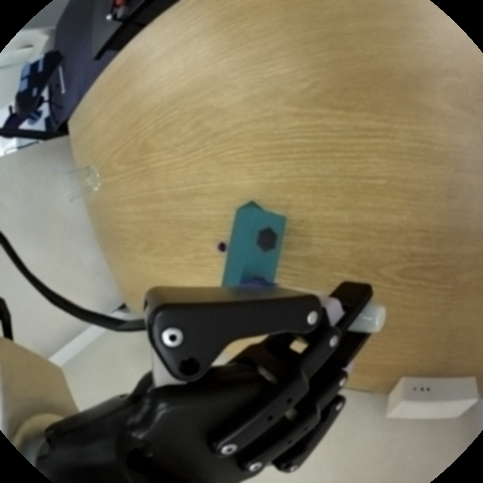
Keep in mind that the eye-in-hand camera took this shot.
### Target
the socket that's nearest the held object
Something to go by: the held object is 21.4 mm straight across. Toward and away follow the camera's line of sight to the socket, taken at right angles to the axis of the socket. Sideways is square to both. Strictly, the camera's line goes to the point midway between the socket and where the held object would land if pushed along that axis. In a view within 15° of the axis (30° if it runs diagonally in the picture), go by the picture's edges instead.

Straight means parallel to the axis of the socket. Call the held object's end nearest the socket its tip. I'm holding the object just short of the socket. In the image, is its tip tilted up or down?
Down
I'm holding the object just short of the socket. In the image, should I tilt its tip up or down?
Up
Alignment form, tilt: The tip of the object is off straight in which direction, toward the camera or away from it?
The tip is off straight by 2° toward the camera.
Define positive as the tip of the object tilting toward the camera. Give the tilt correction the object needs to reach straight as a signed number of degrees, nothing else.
-2
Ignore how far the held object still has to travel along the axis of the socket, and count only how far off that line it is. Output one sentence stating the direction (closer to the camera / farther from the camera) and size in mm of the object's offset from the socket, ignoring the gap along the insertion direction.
The object is 13.4 mm closer to the camera.
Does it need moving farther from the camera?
Yes.
